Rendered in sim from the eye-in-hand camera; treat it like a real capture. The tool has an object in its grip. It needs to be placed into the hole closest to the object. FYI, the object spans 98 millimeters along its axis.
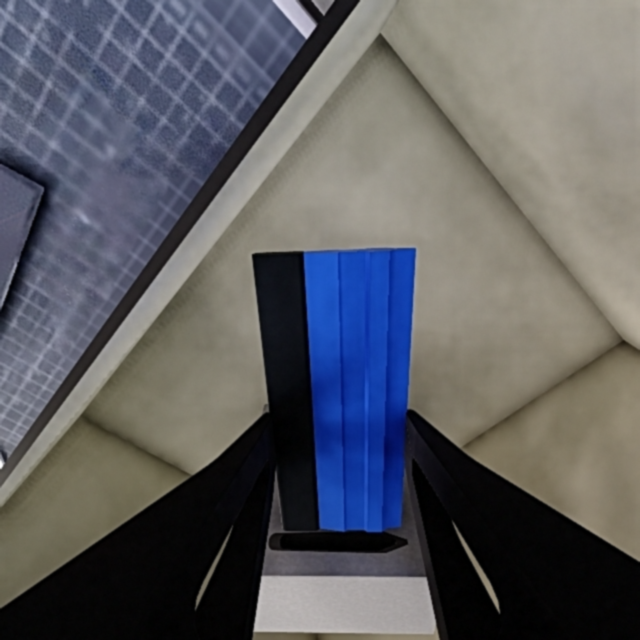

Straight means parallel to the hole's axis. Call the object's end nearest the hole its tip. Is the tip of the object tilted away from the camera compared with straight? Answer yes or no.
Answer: no

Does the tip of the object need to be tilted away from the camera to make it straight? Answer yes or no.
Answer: yes

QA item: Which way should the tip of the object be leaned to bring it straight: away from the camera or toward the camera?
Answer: The tip should be leaned 7° away from the camera.

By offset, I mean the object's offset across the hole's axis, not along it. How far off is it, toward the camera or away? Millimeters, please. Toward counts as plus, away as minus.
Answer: +1 mm

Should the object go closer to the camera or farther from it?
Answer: Farther

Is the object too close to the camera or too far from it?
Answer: Too close

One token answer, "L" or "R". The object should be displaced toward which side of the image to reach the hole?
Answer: L

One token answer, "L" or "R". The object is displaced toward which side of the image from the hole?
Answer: R
